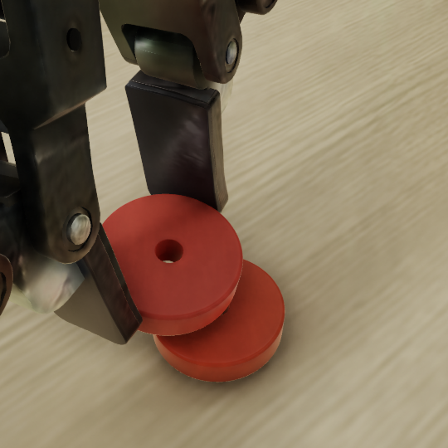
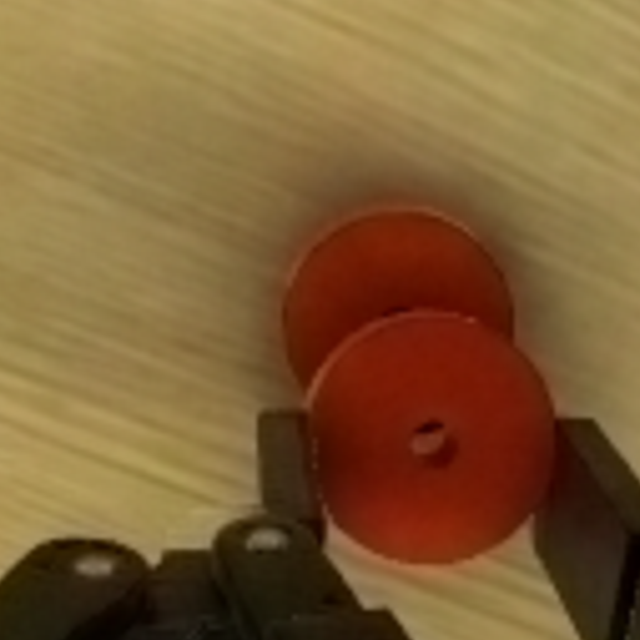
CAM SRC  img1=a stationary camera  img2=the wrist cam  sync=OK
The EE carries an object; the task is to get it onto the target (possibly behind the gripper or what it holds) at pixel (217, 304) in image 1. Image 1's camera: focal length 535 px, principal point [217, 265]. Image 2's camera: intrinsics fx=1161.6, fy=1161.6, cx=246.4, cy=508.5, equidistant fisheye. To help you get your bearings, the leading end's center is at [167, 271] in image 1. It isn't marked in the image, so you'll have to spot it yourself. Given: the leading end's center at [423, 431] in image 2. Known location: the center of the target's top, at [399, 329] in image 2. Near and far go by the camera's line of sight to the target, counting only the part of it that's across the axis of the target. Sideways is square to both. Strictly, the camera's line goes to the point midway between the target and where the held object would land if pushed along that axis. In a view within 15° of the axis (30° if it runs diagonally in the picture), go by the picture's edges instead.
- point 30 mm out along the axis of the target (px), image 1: [216, 228]
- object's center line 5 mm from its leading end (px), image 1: [168, 261]
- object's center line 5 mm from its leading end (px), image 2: [429, 437]
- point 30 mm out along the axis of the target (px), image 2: [425, 392]
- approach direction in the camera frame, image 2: [0.01, -0.41, 0.91]
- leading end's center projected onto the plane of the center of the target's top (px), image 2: [415, 408]
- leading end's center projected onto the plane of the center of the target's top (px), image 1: [170, 295]
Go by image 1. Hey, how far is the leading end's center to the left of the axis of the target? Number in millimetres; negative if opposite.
12.5
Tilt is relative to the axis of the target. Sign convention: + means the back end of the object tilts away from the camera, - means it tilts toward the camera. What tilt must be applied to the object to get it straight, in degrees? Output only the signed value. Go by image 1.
+7
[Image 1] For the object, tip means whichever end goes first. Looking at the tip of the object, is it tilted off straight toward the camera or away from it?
Away
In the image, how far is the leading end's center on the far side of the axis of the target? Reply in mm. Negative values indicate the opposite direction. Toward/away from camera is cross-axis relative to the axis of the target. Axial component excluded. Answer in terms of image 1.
4.1
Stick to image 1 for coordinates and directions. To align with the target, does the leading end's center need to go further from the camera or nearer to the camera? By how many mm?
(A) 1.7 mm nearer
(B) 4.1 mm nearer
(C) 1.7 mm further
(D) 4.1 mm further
B
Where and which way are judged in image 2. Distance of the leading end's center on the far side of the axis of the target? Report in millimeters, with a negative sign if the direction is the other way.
13.0
